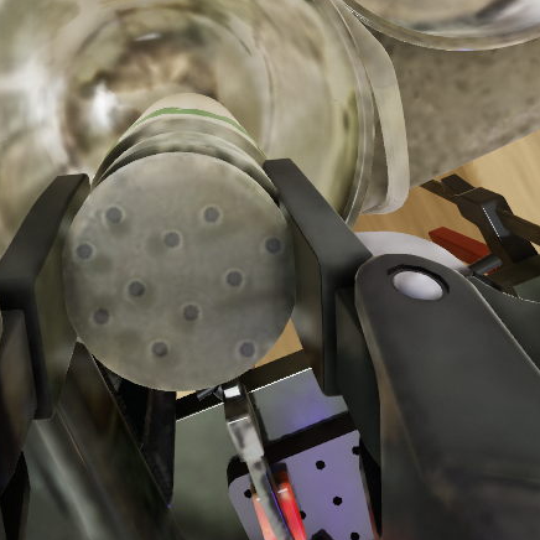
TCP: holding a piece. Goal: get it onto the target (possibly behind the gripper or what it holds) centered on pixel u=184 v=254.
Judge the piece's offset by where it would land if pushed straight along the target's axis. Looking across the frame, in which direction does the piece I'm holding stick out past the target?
To the left.
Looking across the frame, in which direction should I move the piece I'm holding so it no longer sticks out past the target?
To the right.
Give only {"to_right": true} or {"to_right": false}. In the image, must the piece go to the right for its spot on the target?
{"to_right": true}
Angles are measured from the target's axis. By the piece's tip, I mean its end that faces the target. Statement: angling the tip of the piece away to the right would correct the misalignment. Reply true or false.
true
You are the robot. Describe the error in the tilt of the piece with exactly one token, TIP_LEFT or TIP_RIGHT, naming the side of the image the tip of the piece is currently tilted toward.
TIP_LEFT
